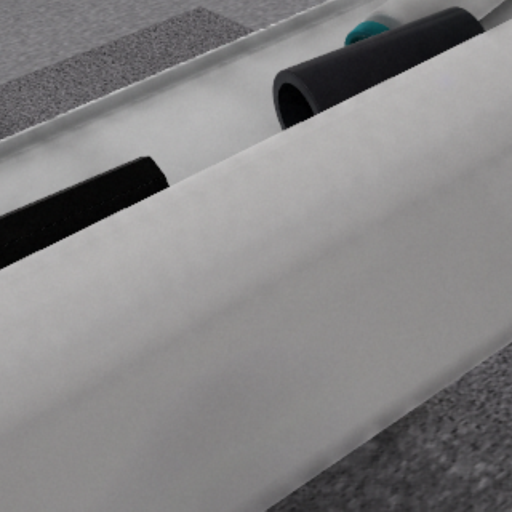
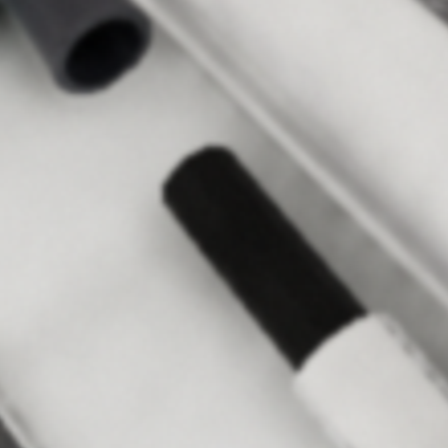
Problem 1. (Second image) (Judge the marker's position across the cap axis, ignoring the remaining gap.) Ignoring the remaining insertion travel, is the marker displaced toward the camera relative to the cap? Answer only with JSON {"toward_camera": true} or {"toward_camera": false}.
{"toward_camera": false}
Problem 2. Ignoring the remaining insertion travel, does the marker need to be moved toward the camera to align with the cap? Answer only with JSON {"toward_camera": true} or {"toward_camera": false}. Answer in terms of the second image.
{"toward_camera": true}
